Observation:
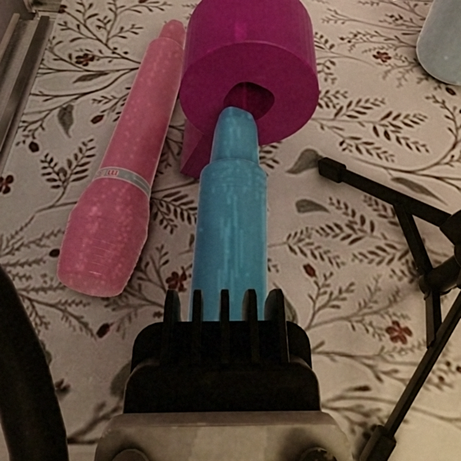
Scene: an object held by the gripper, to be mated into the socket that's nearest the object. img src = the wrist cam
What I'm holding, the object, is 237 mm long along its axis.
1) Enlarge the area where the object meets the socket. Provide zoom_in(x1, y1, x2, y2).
zoom_in(90, 0, 330, 240)
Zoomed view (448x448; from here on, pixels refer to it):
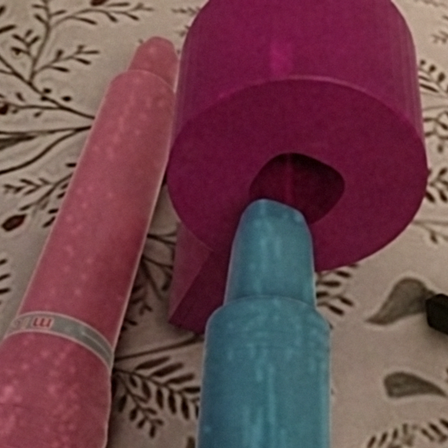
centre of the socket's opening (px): (296, 191)
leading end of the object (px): (273, 217)
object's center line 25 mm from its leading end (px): (269, 294)
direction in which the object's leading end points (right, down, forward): [0.04, -0.92, 0.38]
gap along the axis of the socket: 15 mm
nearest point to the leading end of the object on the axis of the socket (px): (295, 230)
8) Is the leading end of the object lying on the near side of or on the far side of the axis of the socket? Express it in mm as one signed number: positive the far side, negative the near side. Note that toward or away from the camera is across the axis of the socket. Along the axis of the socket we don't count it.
-5
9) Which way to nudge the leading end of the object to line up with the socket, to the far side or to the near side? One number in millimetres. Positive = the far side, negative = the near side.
5
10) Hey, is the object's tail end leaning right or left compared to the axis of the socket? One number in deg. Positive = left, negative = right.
1
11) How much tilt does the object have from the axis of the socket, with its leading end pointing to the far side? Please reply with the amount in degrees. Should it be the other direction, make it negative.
-5
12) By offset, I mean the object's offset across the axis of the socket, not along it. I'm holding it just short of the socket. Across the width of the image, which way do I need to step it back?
To the right.
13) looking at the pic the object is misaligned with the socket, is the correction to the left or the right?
to the right
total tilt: 5°
